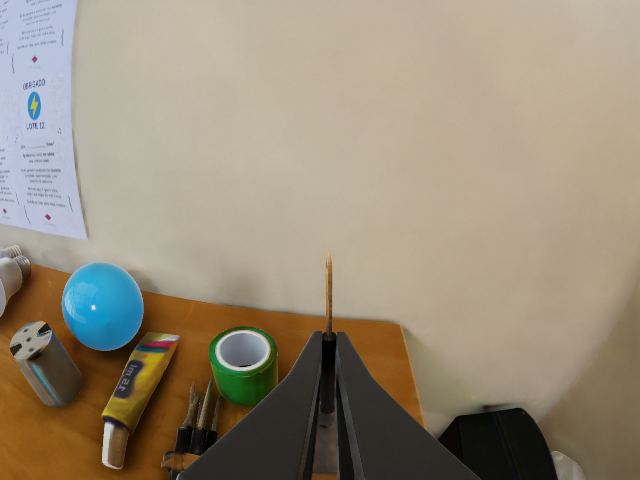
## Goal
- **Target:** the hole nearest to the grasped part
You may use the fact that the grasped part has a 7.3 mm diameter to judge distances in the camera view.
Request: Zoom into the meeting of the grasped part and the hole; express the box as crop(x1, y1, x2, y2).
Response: crop(260, 370, 360, 470)
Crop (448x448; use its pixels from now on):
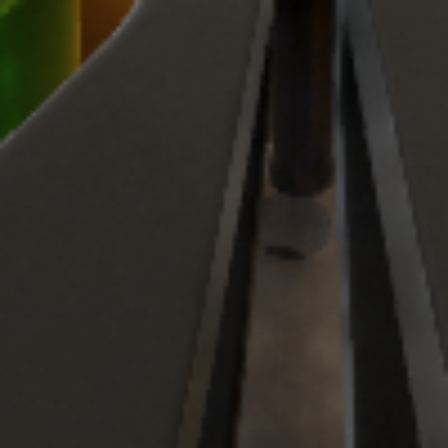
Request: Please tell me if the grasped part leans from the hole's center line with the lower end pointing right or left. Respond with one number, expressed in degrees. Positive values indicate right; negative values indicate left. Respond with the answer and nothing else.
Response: 5.8
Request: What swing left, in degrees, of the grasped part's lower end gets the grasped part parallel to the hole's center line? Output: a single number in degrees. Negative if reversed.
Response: 5.8
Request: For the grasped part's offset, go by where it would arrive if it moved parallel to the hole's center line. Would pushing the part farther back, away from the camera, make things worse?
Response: Yes
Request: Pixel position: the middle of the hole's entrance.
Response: [290, 225]
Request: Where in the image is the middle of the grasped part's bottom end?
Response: [301, 174]
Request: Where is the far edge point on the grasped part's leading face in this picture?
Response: [307, 147]
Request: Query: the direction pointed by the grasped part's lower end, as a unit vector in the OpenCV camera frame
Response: [0.00, 0.93, 0.37]
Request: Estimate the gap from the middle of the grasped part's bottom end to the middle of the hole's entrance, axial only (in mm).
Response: 7 mm
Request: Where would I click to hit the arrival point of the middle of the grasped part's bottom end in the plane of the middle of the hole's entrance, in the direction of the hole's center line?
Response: [294, 205]
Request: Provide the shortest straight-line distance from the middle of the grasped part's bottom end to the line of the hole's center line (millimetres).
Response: 3 mm
